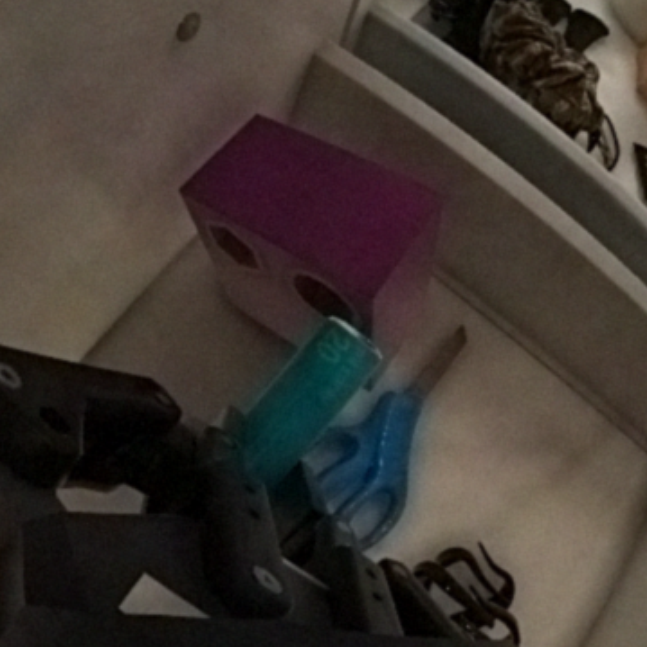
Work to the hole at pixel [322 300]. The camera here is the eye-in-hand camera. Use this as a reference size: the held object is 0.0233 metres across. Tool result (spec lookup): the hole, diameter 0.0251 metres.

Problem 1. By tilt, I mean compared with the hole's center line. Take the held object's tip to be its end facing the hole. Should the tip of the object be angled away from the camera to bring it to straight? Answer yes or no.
yes

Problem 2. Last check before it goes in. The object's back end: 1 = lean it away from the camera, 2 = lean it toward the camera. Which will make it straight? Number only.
2

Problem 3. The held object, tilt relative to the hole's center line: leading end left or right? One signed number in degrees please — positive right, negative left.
+1.9

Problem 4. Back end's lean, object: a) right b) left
b

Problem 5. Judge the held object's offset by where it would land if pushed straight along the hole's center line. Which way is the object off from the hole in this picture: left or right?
right

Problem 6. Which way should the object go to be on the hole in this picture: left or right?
left
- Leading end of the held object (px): (357, 335)
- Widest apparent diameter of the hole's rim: 75 px
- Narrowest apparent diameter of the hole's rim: 26 px
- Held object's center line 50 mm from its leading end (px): (259, 452)
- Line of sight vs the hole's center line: 69.8°
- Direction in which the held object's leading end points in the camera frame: [0.64, -0.76, 0.12]
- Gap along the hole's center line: 3 mm
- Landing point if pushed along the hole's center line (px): (363, 327)
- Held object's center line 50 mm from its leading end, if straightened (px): (262, 458)
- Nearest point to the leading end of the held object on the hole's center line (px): (317, 307)
